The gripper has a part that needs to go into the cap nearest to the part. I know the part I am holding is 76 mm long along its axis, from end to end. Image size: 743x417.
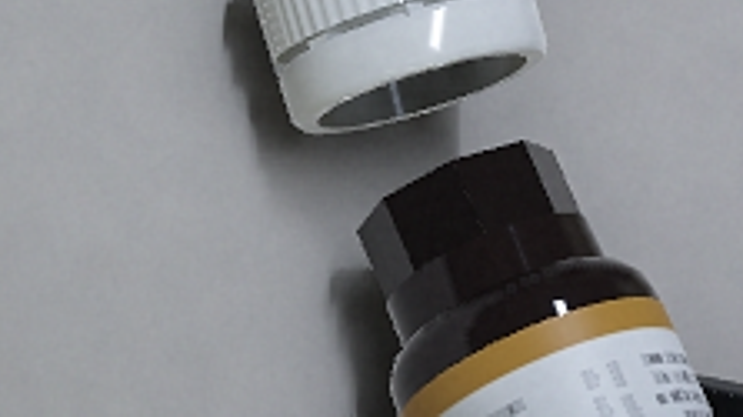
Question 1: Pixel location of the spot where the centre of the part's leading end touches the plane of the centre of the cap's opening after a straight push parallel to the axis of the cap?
(423, 90)

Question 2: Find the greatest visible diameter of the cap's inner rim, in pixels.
217

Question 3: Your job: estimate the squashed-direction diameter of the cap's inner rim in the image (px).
38

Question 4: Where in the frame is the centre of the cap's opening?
(422, 91)

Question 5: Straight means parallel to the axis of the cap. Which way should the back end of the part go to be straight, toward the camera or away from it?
Away from the camera, by 6°.

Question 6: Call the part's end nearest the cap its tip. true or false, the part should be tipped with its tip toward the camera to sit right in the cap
true

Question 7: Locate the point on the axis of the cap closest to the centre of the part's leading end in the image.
(452, 191)

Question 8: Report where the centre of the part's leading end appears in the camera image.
(454, 190)

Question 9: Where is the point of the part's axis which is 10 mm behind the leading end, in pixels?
(501, 295)

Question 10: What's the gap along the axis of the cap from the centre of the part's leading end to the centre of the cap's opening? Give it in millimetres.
8.9 mm

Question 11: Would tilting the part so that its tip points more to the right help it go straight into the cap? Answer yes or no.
yes

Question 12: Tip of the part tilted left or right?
Left
